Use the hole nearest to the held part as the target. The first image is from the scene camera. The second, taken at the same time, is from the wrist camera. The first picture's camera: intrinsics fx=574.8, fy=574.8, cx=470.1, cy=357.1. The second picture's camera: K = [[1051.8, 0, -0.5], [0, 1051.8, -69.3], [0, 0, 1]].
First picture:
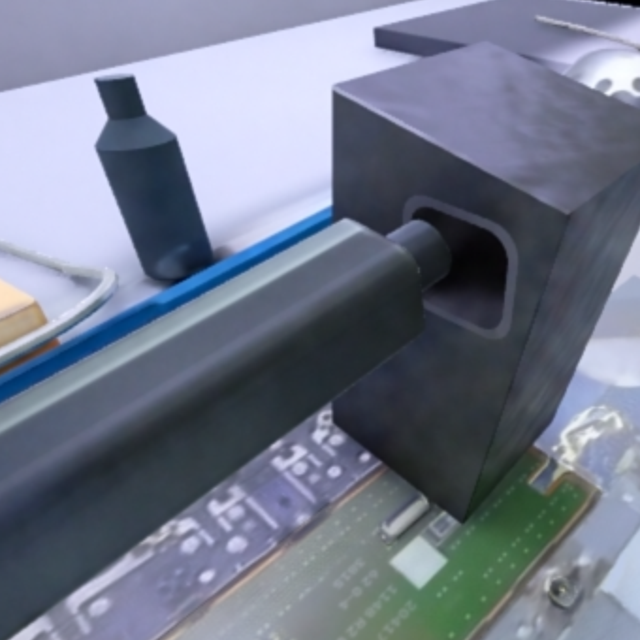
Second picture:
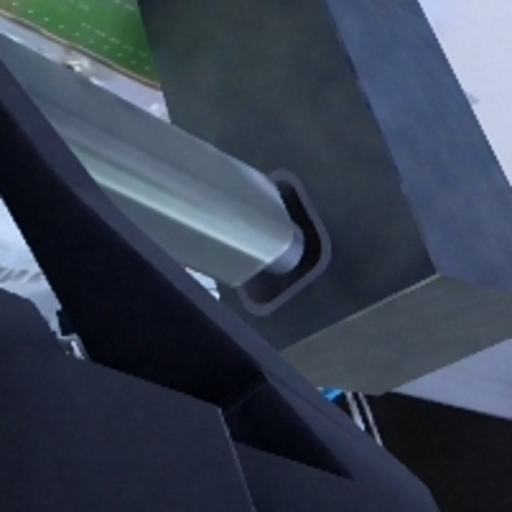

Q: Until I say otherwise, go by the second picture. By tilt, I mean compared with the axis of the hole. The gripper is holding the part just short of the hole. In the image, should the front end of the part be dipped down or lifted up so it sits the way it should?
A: up
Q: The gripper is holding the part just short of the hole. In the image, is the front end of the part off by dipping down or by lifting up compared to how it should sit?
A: down
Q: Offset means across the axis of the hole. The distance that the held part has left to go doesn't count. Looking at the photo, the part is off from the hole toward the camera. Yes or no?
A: Yes
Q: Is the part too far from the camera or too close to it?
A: Too close to the camera, by 5 mm.
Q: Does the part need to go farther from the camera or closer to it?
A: Farther from the camera, by 5 mm.
